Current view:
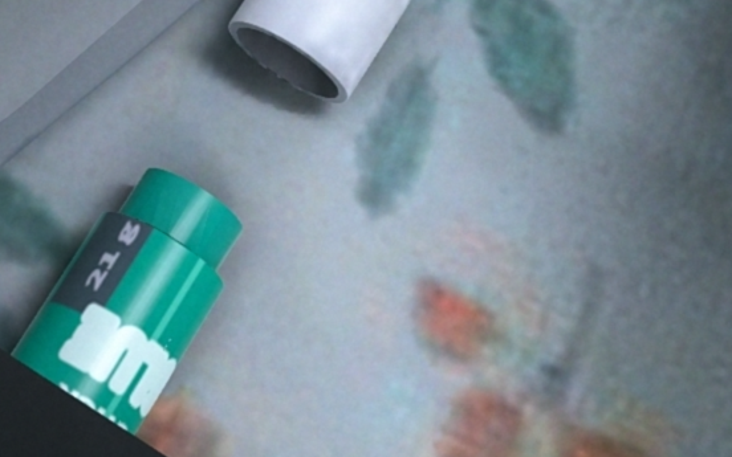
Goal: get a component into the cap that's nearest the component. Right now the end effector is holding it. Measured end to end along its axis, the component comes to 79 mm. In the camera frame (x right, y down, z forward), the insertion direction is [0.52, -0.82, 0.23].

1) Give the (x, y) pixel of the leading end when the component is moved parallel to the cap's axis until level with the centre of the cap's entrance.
(282, 65)
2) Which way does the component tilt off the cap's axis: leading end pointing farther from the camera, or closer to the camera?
farther
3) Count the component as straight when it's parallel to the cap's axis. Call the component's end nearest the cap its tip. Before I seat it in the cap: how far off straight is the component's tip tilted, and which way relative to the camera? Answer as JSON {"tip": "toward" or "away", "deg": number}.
{"tip": "away", "deg": 6}
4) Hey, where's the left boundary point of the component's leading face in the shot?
(145, 170)
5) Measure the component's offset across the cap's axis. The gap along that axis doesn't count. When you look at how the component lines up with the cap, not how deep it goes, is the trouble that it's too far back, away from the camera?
Yes
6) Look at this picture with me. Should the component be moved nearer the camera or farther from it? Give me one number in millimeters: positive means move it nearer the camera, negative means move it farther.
+3.1 mm
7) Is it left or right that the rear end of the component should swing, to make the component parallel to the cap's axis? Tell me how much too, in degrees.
left, 1 degree
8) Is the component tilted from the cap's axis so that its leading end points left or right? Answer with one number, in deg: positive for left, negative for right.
1
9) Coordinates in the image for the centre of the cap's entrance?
(287, 63)
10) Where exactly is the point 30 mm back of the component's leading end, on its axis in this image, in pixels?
(100, 350)
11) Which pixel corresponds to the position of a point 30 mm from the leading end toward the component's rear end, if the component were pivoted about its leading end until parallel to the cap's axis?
(96, 350)
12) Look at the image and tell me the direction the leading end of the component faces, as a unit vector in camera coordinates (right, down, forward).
[0.49, -0.81, 0.32]
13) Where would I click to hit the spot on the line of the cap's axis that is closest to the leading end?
(198, 199)
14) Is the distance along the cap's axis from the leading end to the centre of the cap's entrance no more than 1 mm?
no
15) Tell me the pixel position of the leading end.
(194, 200)
